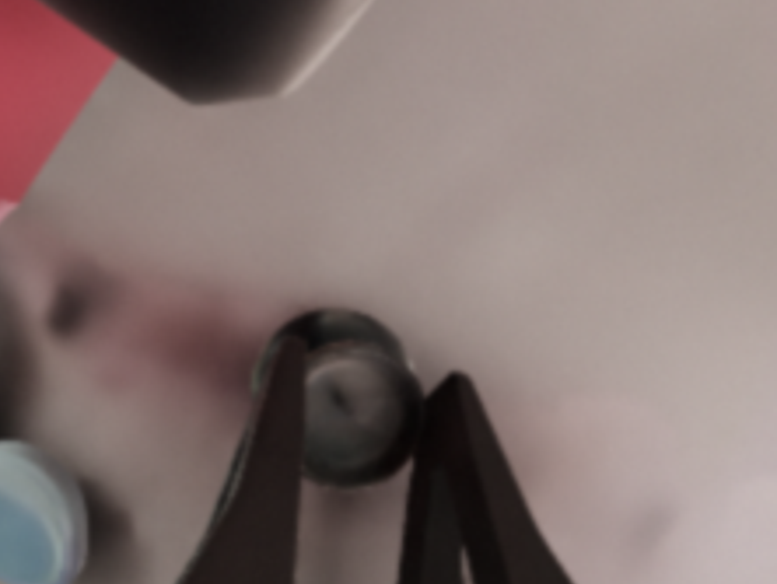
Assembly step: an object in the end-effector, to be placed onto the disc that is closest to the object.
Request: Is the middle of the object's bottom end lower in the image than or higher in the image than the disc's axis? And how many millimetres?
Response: lower, 4 mm

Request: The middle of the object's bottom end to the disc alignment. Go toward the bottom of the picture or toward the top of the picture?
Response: up

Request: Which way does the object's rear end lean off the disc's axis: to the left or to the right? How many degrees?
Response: Hard to tell from this view: probably between 22° left and 10° right. I'd look again from closer, or from another side.

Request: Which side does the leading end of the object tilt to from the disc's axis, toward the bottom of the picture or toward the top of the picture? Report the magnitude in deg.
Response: Unclear from this view: probably between 26° up and 7° down. I'd look again from closer, or from another side.
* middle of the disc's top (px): (334, 390)
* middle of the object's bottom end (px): (349, 415)
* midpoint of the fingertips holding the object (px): (368, 369)

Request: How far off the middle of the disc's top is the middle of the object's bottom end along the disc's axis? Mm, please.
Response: Can't tell exactly from nearly end-on: about 0 to 15 mm. A side view would help.
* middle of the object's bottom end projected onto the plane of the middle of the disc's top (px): (347, 411)
